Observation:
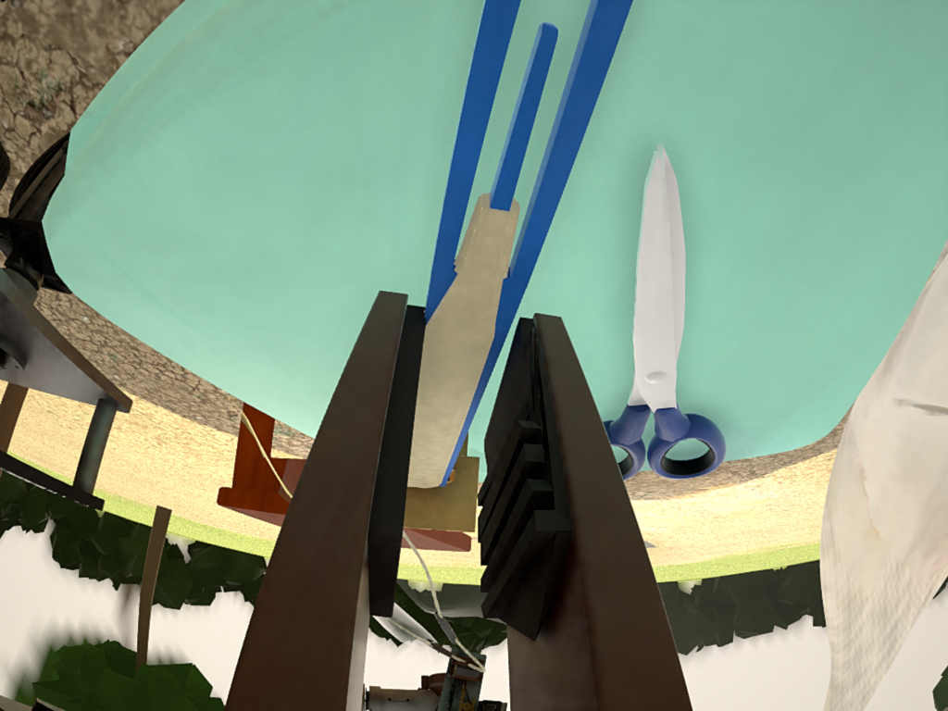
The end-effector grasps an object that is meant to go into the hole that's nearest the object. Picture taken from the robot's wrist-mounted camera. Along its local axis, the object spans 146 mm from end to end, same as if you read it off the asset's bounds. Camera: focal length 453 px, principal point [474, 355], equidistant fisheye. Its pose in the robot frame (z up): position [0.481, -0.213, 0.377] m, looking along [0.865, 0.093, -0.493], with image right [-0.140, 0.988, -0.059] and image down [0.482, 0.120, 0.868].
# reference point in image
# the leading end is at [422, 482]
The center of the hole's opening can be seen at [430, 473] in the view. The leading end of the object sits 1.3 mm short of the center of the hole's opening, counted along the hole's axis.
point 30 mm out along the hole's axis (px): [433, 471]

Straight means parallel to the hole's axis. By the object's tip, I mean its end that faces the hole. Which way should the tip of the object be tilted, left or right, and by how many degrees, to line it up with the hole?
Right, 4 degrees

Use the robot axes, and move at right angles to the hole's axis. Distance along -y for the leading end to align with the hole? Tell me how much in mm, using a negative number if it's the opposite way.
-2.1

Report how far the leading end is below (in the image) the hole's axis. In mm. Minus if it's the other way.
2.5

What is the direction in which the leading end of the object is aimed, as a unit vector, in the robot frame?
[1.00, -0.04, 0.08]

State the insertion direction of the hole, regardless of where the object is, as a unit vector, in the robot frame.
[0.98, 0.00, -0.22]

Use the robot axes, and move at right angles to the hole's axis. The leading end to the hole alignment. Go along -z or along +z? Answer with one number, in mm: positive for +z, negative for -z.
-2.6
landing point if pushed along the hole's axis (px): [421, 482]
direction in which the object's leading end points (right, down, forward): [-0.18, 0.55, 0.82]

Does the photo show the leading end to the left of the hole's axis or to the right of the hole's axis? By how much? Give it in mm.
left, 2.3 mm

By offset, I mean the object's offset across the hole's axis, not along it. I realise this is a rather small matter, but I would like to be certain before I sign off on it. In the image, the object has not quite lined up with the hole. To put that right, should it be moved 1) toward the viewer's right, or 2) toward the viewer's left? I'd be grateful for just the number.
1

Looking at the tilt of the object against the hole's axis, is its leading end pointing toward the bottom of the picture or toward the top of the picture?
down

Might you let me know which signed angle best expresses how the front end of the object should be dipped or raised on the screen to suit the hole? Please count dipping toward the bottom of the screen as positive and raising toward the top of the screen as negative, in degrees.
-17°
